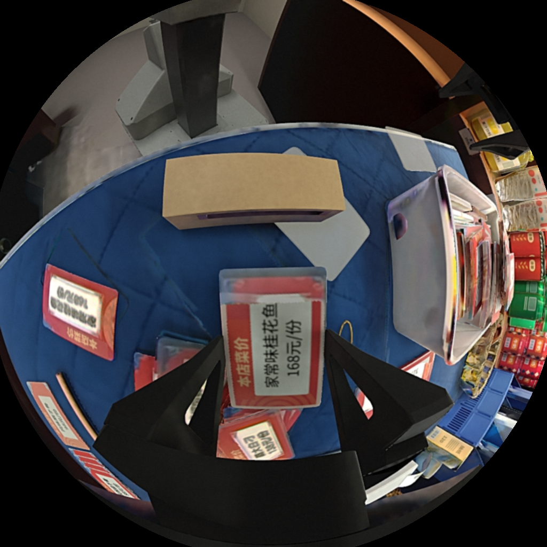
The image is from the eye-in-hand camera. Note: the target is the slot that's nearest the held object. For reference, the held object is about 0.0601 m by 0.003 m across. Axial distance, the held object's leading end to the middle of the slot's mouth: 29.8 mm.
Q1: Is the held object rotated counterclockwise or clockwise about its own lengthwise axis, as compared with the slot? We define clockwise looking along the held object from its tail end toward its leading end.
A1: Counterclockwise
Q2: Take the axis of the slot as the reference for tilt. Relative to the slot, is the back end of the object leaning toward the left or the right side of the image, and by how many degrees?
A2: Toward the left side, 3.6 degrees
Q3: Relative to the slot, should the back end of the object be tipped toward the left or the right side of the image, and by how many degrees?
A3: Toward the right side, 3.6 degrees
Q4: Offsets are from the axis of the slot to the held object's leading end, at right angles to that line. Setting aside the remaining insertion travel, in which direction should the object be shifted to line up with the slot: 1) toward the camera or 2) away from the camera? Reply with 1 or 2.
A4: 1
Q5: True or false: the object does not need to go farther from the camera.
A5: True
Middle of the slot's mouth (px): x=267, y=213
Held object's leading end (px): x=272, y=267
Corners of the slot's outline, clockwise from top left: x=206, y=214, x=324, y=211, x=318, y=214, x=207, y=218
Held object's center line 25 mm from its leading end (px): x=273, y=312
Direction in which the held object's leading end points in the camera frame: [-0.02, -1.00, -0.03]
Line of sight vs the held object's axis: 89.7°
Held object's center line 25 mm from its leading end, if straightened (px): x=276, y=312
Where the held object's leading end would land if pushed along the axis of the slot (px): x=267, y=214
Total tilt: 3.7°
